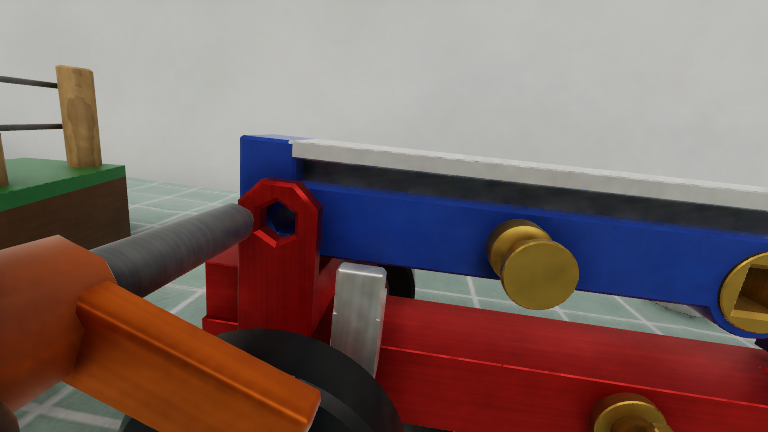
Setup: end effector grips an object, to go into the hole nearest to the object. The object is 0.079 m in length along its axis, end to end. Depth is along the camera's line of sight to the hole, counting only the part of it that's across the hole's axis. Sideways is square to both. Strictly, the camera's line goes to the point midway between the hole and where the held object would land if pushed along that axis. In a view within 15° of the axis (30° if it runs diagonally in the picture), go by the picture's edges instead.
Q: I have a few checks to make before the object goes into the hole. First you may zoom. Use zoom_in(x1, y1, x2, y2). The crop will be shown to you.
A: zoom_in(140, 90, 370, 320)
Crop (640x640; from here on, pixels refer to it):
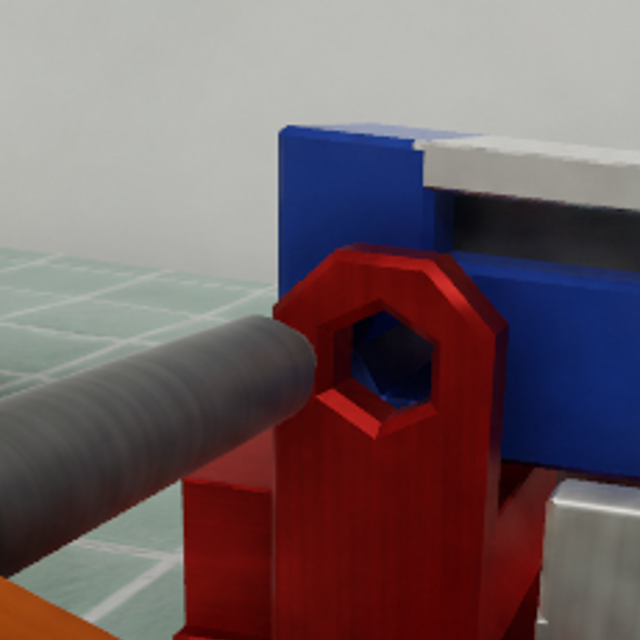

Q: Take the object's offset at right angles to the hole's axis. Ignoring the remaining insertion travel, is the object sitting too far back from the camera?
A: Yes.

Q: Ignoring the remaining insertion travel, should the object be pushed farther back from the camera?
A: No.

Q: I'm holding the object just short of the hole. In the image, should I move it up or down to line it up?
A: down

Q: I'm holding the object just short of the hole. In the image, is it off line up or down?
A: up

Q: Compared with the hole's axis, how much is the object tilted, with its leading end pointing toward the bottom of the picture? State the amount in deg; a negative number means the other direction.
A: 1.2
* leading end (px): (288, 357)
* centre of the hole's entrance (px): (377, 370)
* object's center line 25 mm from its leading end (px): (42, 467)
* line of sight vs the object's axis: 31.1 deg
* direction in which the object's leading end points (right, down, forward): [0.11, -0.22, 0.97]
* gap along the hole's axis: 6 mm
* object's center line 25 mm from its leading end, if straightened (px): (48, 476)
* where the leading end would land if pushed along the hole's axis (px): (325, 338)
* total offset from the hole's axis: 5 mm
